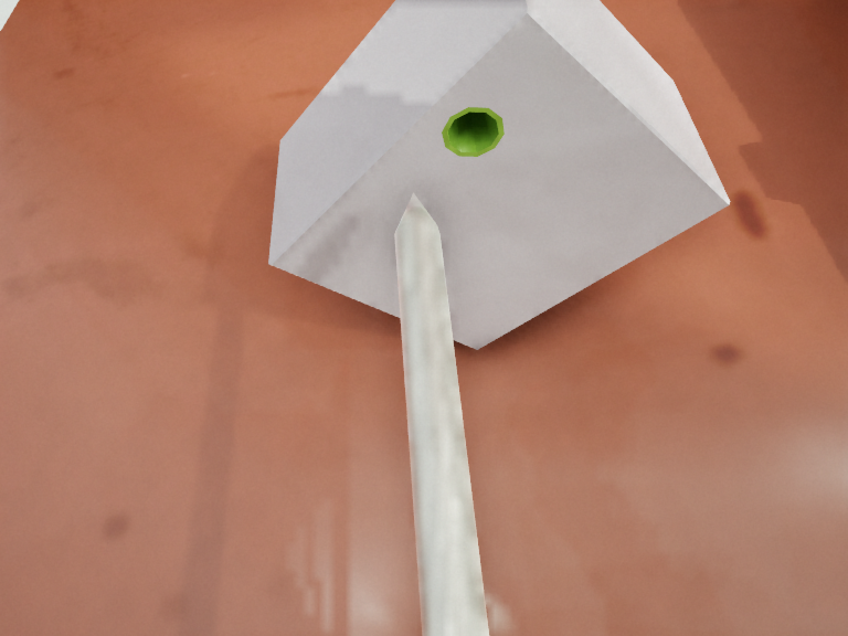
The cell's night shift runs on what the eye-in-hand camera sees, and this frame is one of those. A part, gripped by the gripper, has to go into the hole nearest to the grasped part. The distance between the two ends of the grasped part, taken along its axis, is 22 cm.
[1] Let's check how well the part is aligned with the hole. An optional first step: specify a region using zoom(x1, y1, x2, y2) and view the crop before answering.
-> zoom(230, 0, 590, 360)
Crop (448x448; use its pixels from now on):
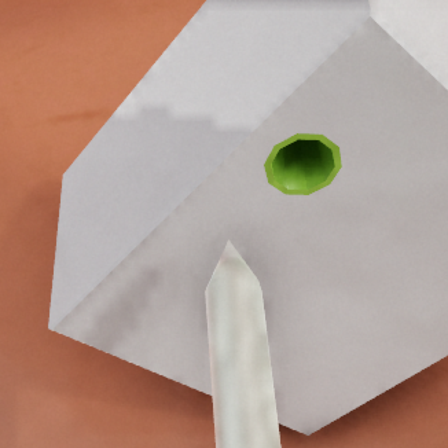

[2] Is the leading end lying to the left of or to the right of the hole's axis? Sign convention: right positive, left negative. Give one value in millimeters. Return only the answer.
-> -8

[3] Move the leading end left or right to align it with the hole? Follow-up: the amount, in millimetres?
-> Right, 8 mm
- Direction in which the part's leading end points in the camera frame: [-0.08, -0.84, 0.54]
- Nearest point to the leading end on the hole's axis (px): (313, 230)
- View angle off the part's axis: 46 degrees
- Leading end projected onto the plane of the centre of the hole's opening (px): (223, 174)
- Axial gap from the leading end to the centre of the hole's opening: 9 mm
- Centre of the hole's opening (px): (303, 165)
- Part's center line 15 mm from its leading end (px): (241, 380)

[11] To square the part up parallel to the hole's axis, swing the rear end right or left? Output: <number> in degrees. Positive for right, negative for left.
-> -1

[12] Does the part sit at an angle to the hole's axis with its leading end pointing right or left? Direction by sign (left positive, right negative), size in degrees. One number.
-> +1
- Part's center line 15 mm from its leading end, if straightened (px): (239, 379)
